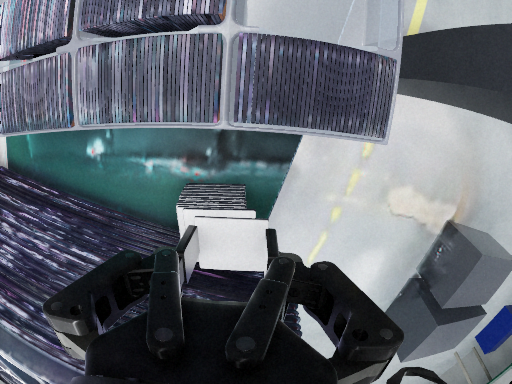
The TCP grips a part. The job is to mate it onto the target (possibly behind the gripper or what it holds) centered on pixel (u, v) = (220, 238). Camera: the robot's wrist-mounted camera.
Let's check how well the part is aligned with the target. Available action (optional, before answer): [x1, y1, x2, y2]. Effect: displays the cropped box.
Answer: [140, 140, 320, 320]
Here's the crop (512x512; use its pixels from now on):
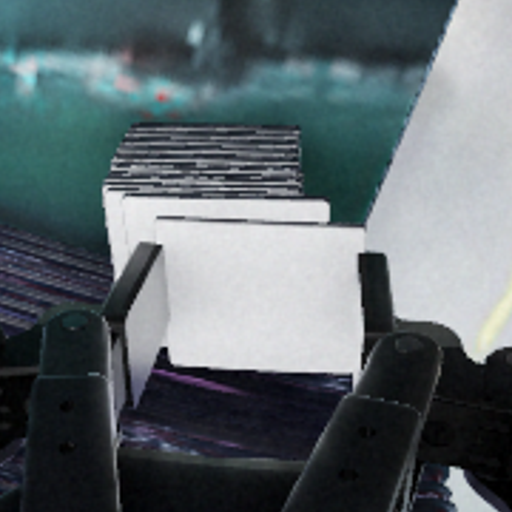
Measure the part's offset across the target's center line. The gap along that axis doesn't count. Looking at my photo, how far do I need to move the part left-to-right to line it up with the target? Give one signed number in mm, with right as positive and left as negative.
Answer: -8.3 mm
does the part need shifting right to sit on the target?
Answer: no
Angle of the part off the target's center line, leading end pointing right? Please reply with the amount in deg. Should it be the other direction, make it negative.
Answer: +1
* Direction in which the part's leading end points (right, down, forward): [0.00, -0.45, 0.89]
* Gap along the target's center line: 1.5 mm
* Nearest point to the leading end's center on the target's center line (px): (227, 284)
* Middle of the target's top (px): (228, 280)
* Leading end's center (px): (260, 298)
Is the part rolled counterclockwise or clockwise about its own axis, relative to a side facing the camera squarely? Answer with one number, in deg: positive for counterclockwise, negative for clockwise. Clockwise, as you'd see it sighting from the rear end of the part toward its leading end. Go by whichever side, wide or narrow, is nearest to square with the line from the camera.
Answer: +7
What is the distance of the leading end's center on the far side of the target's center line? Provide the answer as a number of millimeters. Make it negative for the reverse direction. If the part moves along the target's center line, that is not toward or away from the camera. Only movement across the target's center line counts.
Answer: +2.6
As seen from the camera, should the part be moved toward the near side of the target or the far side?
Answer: near
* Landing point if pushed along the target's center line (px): (261, 294)
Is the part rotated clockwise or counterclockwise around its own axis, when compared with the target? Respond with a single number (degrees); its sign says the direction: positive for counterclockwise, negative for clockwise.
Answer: -1
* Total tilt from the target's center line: 2°
